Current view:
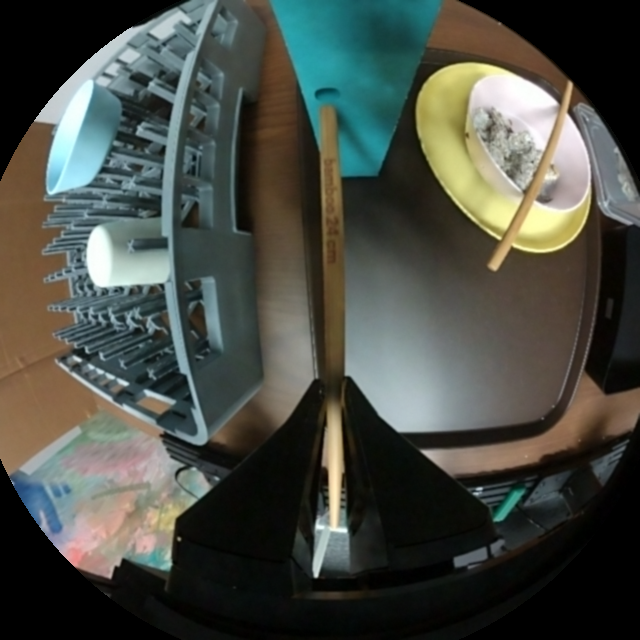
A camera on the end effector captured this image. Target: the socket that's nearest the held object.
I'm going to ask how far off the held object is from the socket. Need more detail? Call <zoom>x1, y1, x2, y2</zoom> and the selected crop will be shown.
<zoom>280, 60, 380, 160</zoom>
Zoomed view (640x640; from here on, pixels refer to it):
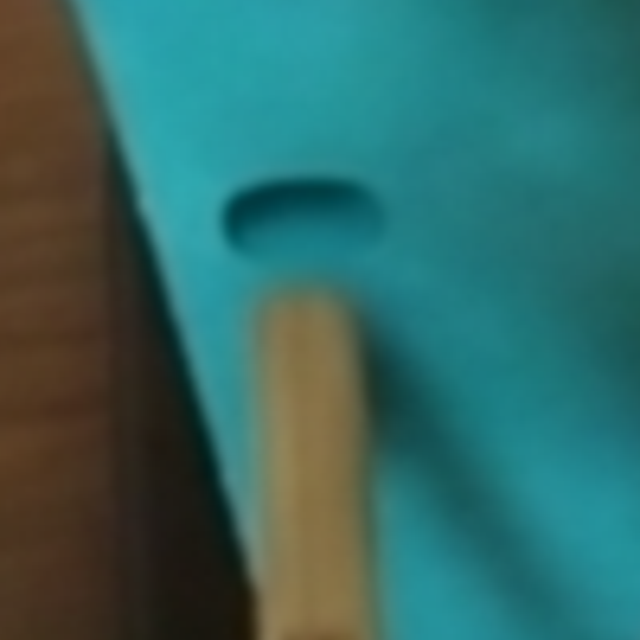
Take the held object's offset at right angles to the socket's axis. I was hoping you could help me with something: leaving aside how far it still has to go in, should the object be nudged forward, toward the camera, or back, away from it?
forward
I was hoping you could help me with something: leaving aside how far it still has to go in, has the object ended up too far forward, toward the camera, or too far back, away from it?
back
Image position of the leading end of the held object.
[304, 306]
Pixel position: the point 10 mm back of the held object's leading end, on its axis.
[310, 414]
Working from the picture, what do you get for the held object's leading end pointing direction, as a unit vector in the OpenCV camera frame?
[-0.03, -0.98, -0.20]
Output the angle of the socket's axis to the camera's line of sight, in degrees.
51
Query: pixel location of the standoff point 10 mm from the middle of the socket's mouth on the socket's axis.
[312, 335]
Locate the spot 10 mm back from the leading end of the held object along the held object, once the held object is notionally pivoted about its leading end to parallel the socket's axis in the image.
[313, 418]
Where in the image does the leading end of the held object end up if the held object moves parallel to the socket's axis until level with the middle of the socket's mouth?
[303, 291]
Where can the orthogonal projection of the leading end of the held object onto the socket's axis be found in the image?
[304, 236]
